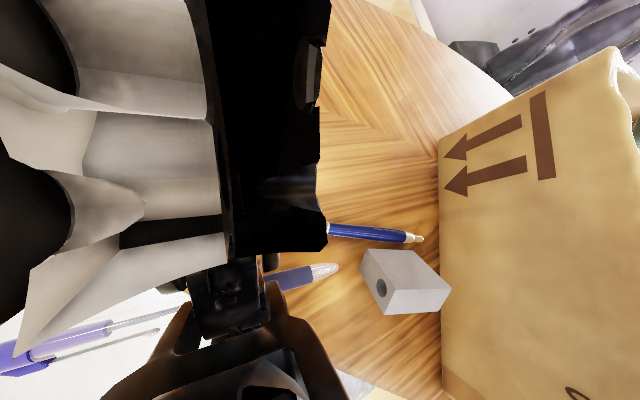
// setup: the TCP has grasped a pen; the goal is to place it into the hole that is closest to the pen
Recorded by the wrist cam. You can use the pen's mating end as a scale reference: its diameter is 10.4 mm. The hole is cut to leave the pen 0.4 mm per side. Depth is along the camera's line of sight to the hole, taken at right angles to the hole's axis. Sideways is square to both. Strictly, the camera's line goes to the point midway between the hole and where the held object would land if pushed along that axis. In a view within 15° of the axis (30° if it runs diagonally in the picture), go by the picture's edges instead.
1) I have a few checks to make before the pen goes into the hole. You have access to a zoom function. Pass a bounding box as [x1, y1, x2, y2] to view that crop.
[240, 170, 400, 330]
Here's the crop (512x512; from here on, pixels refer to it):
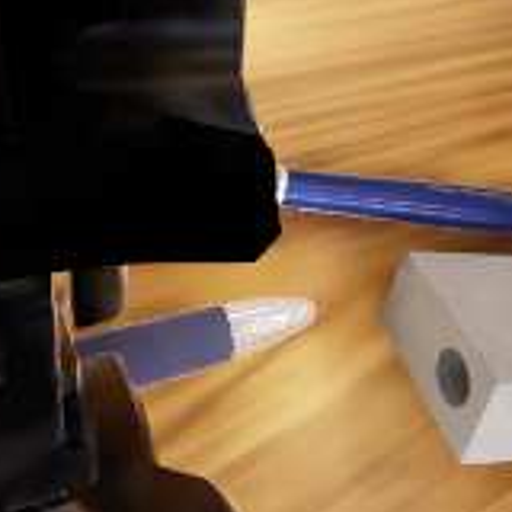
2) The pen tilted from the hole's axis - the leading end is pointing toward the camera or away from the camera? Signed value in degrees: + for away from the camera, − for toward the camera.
1
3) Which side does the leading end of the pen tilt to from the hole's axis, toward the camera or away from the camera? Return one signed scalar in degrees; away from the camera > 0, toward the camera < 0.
1
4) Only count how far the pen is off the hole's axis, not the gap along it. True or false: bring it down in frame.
True
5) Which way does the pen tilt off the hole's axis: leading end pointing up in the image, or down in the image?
up
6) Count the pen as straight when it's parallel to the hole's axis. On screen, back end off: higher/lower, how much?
Lower, 14°
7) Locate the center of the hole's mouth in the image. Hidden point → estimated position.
(452, 377)
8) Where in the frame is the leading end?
(310, 309)
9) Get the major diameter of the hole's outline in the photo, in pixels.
61 px
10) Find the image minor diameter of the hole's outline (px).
32 px
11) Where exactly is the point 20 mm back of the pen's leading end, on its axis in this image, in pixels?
(210, 335)
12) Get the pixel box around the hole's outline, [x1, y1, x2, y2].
[436, 347, 469, 408]
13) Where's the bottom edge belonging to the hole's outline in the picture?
(456, 408)
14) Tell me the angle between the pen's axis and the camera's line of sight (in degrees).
66°
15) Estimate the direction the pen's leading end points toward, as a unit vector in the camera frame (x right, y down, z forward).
[0.92, -0.10, 0.38]
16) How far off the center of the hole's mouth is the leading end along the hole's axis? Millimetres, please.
31.5 mm
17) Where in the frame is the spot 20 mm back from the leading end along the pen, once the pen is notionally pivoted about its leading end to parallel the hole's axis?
(207, 307)
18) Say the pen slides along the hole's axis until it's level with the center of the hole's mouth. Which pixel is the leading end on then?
(453, 311)
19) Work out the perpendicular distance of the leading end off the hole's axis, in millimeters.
12.7 mm
